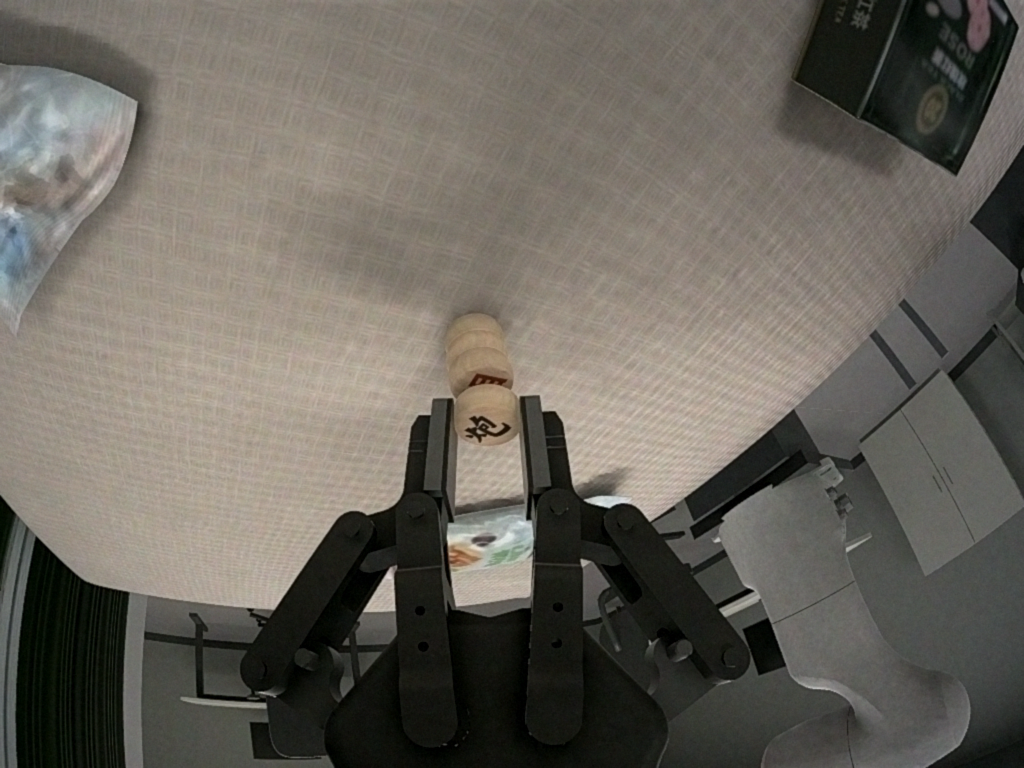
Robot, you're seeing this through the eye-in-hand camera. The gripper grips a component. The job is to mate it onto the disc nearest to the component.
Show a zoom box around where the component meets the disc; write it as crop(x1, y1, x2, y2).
crop(410, 310, 530, 430)
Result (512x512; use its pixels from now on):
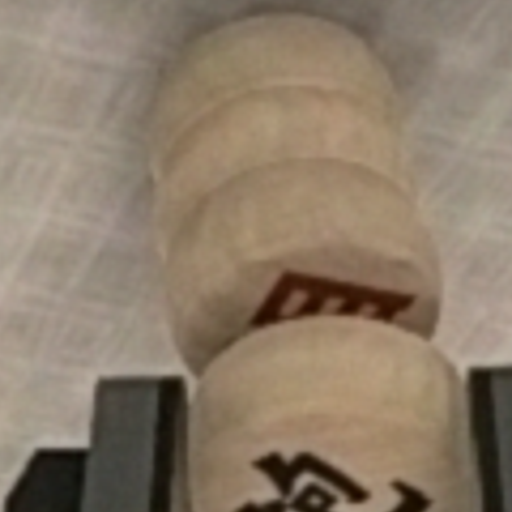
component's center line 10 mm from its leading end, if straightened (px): (353, 500)
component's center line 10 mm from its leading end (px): (332, 496)
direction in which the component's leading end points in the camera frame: [-0.05, -0.73, 0.69]

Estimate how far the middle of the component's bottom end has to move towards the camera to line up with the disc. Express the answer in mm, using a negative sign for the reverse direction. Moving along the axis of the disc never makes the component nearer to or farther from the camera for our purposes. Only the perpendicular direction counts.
0
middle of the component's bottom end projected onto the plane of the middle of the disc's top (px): (315, 336)
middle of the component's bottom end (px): (331, 403)
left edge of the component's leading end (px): (194, 417)
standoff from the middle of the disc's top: 7 mm

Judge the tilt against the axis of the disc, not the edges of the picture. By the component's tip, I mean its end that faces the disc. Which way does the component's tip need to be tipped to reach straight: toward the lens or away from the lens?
Toward the lens, by 5.1°.
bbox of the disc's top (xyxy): [180, 244, 443, 417]
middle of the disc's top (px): (313, 334)
